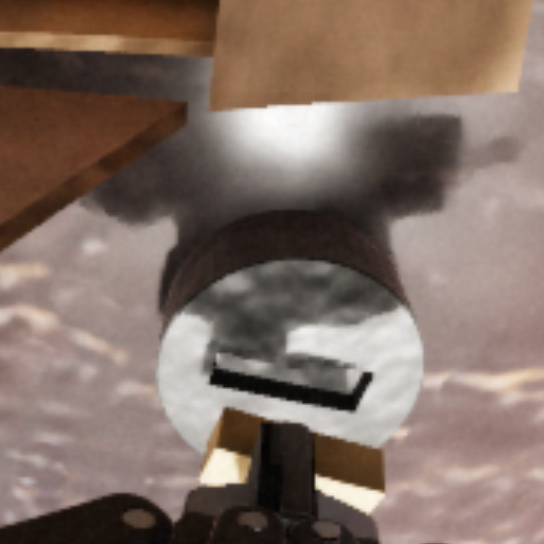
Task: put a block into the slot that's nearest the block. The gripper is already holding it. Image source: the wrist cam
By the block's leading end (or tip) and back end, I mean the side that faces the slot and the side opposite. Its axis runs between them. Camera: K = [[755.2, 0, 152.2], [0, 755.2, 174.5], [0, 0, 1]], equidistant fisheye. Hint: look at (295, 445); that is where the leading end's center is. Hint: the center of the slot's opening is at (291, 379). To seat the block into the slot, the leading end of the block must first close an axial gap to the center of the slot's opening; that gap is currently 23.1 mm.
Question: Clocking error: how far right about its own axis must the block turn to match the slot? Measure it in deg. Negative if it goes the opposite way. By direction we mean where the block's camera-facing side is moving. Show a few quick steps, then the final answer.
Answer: Across its leading end, its midline runs from (215, 421) to (373, 466)
Matched to the slot, that would run from (214, 425) to (374, 463)
So it's rolled about 3° right
Final answer: -3

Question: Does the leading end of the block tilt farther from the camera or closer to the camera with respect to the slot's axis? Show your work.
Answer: Leading end at (295, 445)
10 mm back along its center line: (293, 474)
If it were straight, that would be at (297, 472)
The difference has a component of 1.9 px farther from the camera
At about 3.07 px/mm, that's 1.9 / 3.07 = 0.6 mm
Its back end leans asin(0.6 / 10) = 3° that way, so its leading end points closer to the camera
Final answer: closer

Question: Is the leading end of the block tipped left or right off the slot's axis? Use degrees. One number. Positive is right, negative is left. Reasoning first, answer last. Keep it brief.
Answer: Leading end at (295, 445)
10 mm back along its center line: (293, 474)
If it were straight, that would be at (297, 472)
The difference has a component of 4.7 px left
At about 4.26 px/mm, that's 4.7 / 4.26 = 1.1 mm
Its back end leans asin(1.1 / 10) = 6° that way, so its leading end points right
Final answer: +6

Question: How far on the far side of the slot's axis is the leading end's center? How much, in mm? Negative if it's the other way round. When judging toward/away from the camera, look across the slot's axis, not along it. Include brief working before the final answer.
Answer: Leading end at (295, 445), slot at (291, 379)
Gap along the axis ≈ 23.1 mm
Pushed straight in, it lands at (291, 390)
Its miss has a component of 11.1 px farther from the camera
Scale that way ≈ 2.98 px/mm
Offset = 11.1 / 2.98 = 3.7 mm
Final answer: +3.7

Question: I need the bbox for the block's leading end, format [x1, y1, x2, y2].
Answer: [208, 403, 383, 482]

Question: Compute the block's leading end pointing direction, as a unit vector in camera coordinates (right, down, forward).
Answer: [0.21, -0.41, 0.89]

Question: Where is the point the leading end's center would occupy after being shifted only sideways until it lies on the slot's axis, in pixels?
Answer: (295, 433)
